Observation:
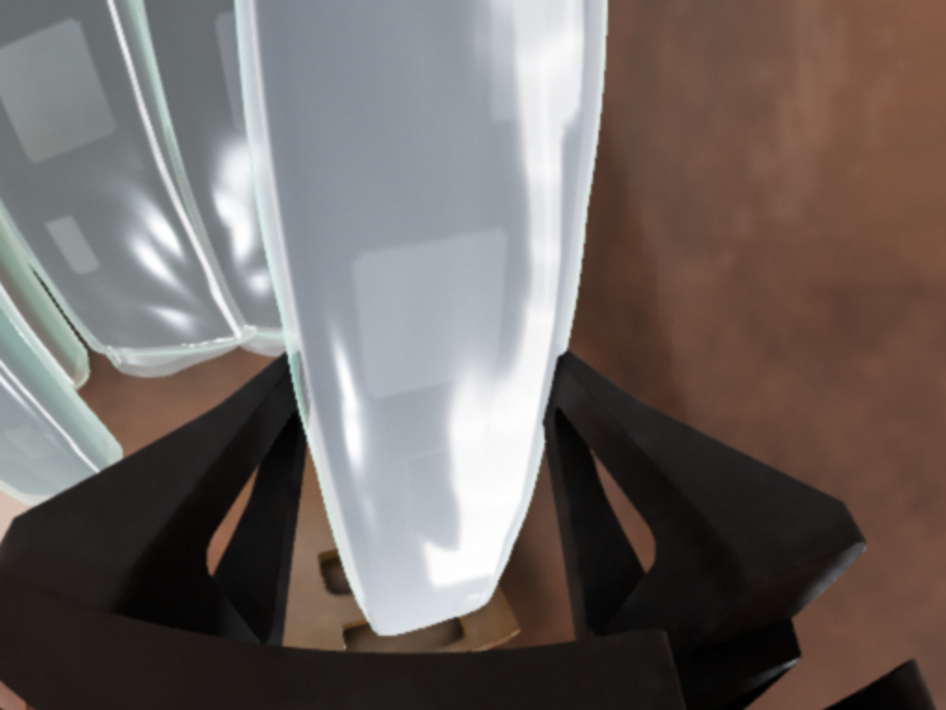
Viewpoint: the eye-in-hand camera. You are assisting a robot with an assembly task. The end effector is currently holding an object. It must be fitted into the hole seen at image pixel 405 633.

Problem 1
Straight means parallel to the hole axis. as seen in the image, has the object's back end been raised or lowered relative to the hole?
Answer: it's been raised.
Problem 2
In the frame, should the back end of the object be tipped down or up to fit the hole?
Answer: down
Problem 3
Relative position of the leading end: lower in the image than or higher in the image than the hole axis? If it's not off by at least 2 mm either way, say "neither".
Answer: higher
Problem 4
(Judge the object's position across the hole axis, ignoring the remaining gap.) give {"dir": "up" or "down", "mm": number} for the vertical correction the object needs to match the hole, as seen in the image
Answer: {"dir": "down", "mm": 11}
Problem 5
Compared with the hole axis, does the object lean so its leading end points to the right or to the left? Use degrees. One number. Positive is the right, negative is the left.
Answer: 4
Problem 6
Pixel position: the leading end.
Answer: (427, 602)
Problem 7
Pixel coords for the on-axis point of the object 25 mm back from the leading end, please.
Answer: (427, 580)
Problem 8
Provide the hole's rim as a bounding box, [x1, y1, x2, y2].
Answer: [340, 592, 467, 668]
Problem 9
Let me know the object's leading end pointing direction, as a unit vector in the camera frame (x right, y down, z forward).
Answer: [0.02, 0.87, 0.49]
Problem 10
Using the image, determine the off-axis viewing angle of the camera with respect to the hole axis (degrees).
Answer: 10°
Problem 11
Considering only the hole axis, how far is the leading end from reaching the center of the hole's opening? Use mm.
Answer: Hard to tell when looking along the axis: about 9 to 34 mm. A side view would help.
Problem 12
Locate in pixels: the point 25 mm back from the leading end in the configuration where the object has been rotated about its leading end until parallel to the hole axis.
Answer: (432, 587)
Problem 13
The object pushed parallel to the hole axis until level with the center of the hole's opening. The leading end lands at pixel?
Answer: (425, 609)
